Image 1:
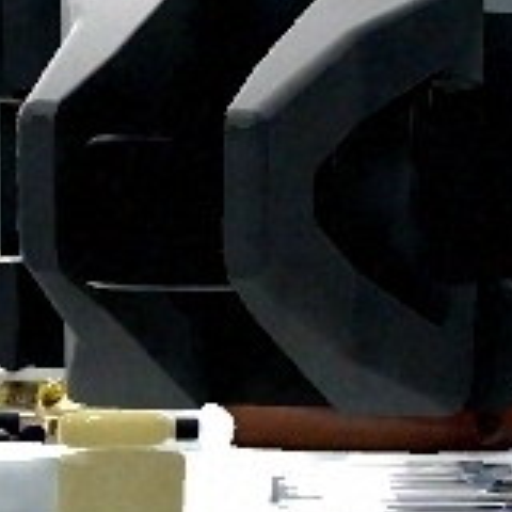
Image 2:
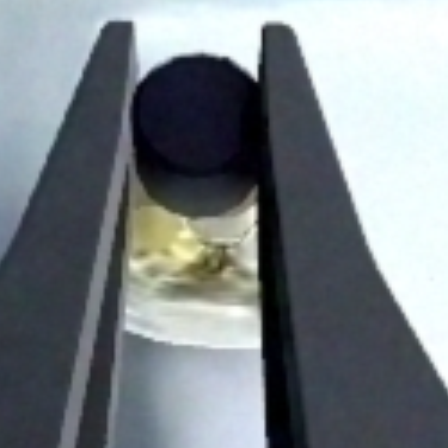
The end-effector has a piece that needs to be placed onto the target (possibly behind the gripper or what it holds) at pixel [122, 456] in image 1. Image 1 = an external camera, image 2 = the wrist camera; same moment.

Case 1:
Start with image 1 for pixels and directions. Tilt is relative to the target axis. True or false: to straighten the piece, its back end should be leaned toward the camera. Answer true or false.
false

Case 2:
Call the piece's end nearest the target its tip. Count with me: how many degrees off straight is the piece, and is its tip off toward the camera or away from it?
4.2 degrees, away from the camera.

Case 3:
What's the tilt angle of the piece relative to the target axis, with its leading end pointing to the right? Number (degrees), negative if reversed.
1.3

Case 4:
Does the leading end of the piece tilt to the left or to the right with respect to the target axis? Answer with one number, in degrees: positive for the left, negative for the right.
-1.3

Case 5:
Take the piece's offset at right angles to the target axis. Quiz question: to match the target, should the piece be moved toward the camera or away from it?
Toward it

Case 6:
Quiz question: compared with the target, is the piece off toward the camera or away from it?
Away from it
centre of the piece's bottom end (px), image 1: (166, 286)
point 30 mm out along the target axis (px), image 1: (131, 141)
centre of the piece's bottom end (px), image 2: (198, 158)
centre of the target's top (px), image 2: (221, 174)
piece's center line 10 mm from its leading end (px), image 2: (198, 123)
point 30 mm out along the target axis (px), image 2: (225, 94)
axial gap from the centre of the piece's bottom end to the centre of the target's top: 16.4 mm
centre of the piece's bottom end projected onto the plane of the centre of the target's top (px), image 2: (199, 196)
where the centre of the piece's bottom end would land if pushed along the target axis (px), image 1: (161, 453)
